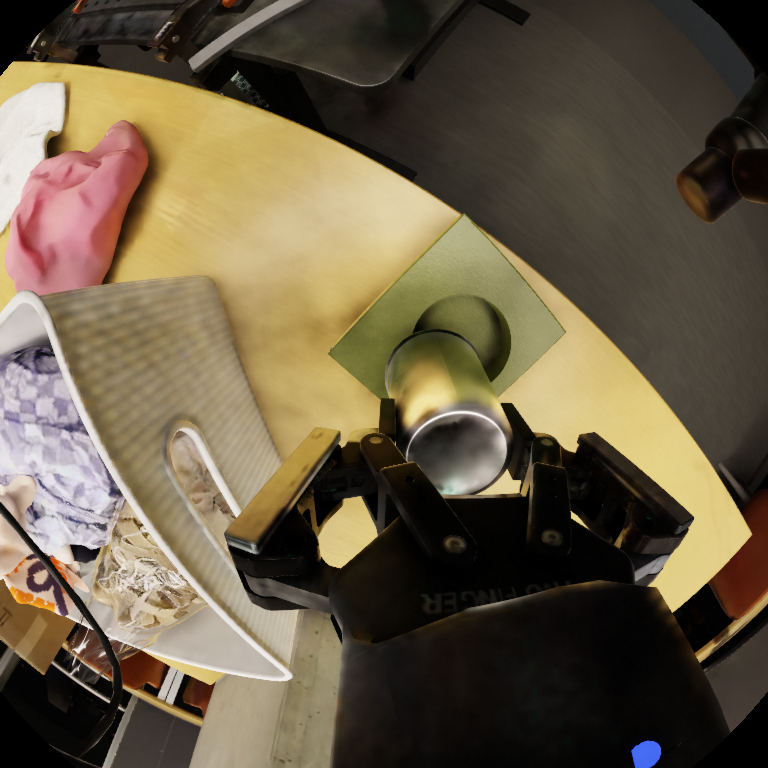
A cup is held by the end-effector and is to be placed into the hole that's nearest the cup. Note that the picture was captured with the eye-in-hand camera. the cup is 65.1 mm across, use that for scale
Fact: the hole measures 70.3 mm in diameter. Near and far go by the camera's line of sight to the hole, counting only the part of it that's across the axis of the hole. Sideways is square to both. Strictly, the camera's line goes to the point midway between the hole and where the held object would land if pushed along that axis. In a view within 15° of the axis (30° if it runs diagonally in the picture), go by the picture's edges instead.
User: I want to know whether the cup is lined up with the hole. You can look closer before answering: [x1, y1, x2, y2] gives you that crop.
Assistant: [240, 200, 550, 510]
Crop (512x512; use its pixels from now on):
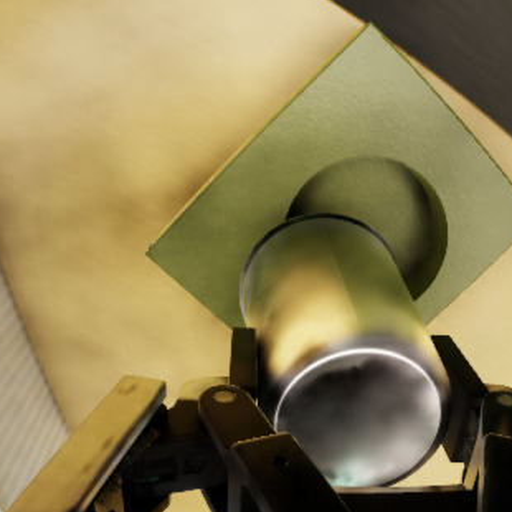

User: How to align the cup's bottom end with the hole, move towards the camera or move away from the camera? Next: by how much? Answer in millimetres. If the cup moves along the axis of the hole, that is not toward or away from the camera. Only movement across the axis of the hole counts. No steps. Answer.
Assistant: Towards, 6.3 mm

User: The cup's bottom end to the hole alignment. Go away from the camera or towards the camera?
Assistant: Towards

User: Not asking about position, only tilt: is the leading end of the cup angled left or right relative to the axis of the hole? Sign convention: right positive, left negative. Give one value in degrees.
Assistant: 1
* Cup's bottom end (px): (321, 292)
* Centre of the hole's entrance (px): (367, 240)
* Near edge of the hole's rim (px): (329, 164)
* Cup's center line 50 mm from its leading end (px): (338, 350)
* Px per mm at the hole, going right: 2.4
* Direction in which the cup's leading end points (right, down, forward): [0.03, -0.38, 0.92]
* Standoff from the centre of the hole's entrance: 12.8 mm
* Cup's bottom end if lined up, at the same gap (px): (373, 249)
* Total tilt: 1 degree
